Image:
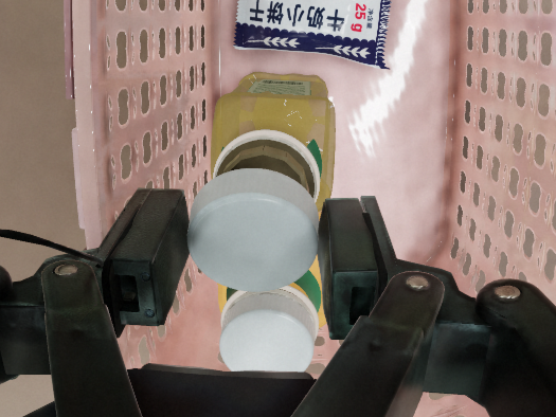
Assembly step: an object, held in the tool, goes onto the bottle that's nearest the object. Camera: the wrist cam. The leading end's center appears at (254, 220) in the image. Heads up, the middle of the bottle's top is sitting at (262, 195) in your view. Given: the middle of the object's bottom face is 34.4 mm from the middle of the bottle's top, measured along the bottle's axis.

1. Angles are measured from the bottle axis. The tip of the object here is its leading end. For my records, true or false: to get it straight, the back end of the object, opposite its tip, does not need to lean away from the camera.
True
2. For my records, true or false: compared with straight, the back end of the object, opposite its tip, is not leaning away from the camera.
False
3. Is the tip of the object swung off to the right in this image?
No.
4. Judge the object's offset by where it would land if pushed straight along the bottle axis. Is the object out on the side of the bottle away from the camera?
No
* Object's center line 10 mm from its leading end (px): (252, 242)
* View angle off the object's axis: 39°
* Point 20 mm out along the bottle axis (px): (257, 214)
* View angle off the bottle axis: 19°
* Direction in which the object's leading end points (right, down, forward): [0.05, -0.42, 0.91]
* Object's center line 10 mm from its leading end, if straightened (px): (251, 233)
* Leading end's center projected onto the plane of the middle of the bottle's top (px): (263, 186)
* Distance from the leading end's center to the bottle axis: 3 mm
